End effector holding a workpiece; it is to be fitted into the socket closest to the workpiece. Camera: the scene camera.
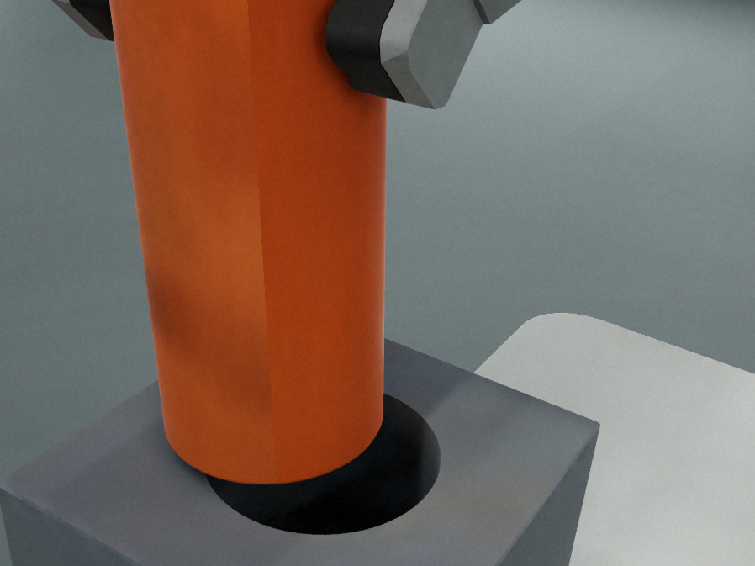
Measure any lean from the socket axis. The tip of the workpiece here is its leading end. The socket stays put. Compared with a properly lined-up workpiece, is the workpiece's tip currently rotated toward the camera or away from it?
The tip is rotated 2° toward the camera.
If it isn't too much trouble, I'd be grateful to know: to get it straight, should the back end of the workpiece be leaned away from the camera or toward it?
Toward
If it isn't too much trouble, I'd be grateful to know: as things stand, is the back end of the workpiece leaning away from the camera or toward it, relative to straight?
Away
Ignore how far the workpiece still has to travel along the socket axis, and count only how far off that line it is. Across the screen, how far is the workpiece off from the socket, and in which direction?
10 mm to the left
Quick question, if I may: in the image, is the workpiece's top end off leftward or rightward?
It is off 3° leftward.
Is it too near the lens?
No
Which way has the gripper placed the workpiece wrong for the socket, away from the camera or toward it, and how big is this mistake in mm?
Away from the camera, 6 mm.
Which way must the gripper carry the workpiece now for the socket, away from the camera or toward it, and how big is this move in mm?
Toward the camera, 6 mm.
